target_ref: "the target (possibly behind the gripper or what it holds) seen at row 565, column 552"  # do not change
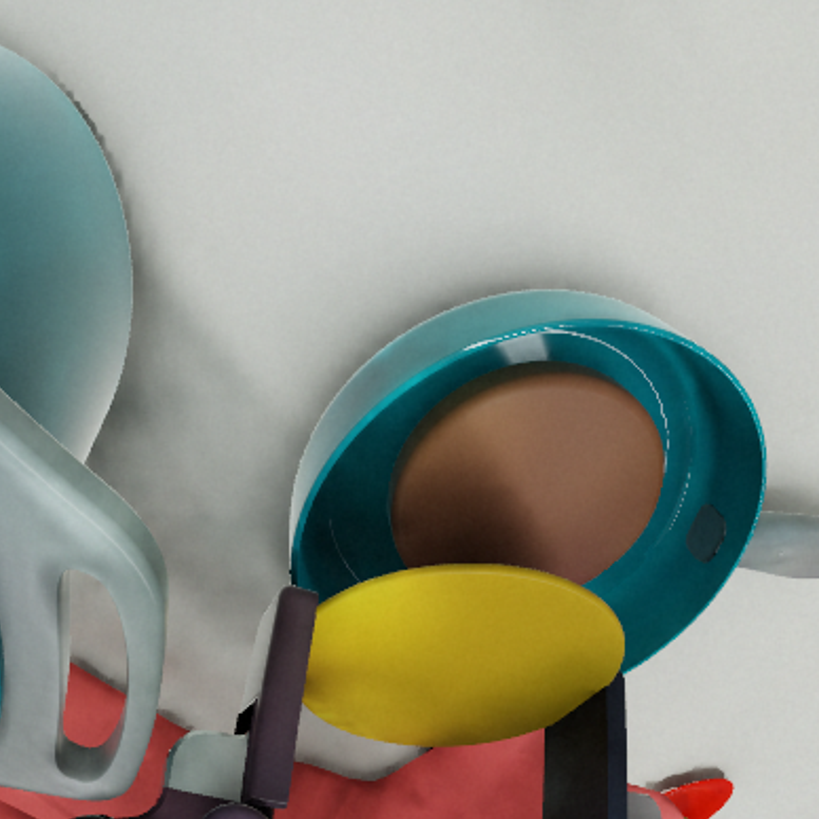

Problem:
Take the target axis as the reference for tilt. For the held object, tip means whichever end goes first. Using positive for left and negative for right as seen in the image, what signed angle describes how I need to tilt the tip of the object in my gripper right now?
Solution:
12°

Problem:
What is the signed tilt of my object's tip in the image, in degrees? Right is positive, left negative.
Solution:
12°

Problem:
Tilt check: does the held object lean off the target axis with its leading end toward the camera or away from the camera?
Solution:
Toward
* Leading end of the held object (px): [454, 670]
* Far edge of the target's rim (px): [588, 690]
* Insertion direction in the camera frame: [-0.25, -0.58, 0.78]
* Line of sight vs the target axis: 47°
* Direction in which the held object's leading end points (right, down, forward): [-0.07, -0.69, 0.72]

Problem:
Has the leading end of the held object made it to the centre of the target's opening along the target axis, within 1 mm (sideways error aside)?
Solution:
No
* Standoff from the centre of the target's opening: 18.8 mm
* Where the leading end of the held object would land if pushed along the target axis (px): [435, 604]
